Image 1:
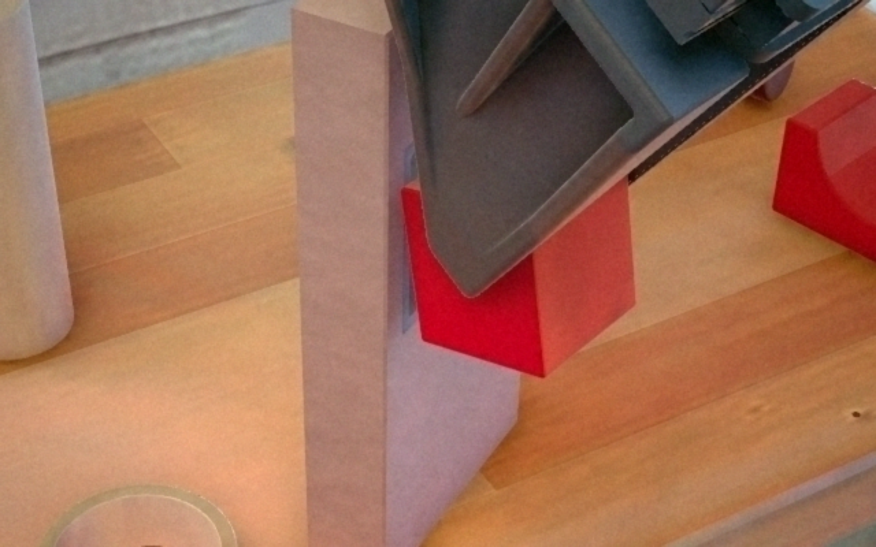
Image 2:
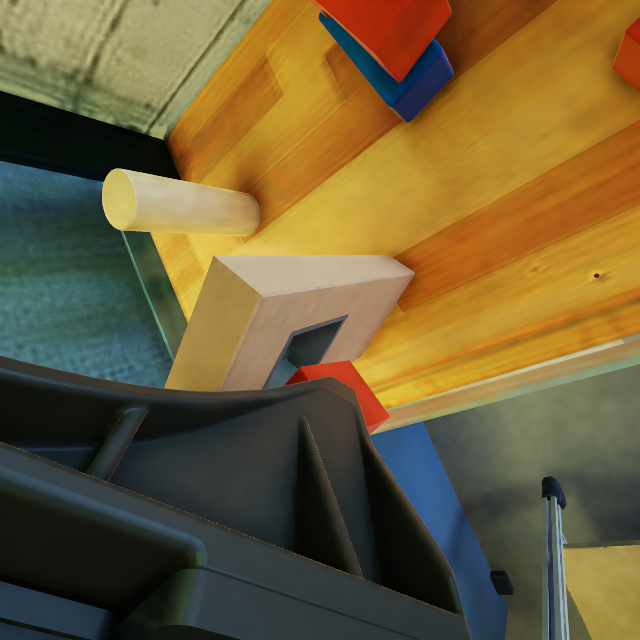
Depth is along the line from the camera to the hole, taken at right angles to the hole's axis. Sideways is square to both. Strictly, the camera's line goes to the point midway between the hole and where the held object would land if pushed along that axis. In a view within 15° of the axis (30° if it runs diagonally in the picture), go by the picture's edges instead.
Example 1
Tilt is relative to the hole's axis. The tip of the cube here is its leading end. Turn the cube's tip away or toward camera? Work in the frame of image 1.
toward
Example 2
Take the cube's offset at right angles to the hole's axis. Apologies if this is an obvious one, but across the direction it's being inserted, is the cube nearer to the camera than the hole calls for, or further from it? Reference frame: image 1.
nearer
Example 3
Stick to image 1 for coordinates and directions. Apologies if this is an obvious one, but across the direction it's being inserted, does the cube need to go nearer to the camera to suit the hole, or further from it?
further
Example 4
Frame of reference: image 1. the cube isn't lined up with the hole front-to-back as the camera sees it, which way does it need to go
back, away from the camera
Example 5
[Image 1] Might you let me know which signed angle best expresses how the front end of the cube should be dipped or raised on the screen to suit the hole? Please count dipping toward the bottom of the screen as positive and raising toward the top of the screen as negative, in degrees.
-3°
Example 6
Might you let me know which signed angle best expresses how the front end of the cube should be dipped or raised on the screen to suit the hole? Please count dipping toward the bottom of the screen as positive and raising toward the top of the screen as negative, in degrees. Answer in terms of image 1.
-3°
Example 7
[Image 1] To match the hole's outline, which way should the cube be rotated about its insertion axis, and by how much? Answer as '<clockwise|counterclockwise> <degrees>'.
counterclockwise 2
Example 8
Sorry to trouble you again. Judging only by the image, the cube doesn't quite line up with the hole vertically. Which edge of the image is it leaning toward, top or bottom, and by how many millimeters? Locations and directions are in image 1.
Bottom, 6 mm
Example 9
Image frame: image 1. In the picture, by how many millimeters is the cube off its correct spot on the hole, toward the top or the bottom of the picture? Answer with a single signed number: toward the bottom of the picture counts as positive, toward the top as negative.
+6 mm
